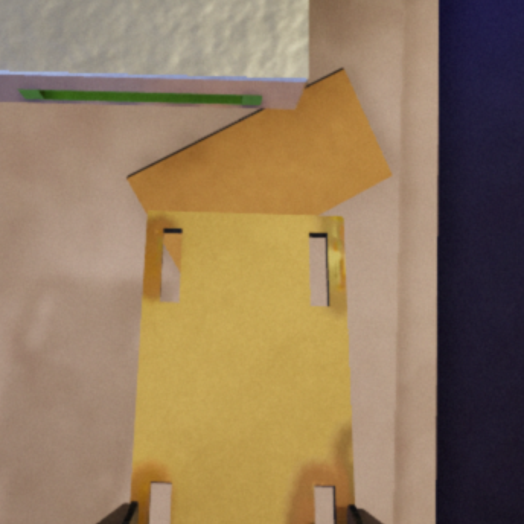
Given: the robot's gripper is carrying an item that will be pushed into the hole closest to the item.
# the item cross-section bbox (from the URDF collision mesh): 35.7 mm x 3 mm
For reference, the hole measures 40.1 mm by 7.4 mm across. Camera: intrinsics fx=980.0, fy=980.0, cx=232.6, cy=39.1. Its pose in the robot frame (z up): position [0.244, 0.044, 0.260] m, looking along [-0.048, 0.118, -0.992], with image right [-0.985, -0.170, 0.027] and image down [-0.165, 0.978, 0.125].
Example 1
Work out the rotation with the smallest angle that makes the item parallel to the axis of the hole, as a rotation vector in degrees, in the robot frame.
[-12, -2, 0]

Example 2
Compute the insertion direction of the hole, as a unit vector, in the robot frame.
[0.12, -0.91, -0.40]

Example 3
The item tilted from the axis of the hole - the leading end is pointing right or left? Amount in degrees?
0 deg

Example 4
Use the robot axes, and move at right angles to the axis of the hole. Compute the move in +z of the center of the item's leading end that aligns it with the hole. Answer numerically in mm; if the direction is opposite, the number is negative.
-10.3

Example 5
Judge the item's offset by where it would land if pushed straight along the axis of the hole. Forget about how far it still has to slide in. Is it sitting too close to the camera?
Yes

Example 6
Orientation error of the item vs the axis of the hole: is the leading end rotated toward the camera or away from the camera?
away

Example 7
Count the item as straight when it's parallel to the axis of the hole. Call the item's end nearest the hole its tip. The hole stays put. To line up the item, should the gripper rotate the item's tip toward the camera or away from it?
Rotate the tip 12° toward the camera.

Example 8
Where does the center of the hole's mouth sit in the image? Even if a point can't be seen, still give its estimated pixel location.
[141, 97]

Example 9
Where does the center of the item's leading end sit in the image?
[245, 216]

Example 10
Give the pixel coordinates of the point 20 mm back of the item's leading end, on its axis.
[244, 327]

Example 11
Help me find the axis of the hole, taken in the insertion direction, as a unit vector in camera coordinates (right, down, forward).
[0.02, -0.96, 0.28]

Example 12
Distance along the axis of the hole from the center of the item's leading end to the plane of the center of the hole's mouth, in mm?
24.2 mm

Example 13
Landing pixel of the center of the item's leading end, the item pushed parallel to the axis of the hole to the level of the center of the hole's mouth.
[247, 87]

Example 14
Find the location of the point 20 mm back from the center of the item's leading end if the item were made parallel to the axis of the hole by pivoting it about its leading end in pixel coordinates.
[243, 330]
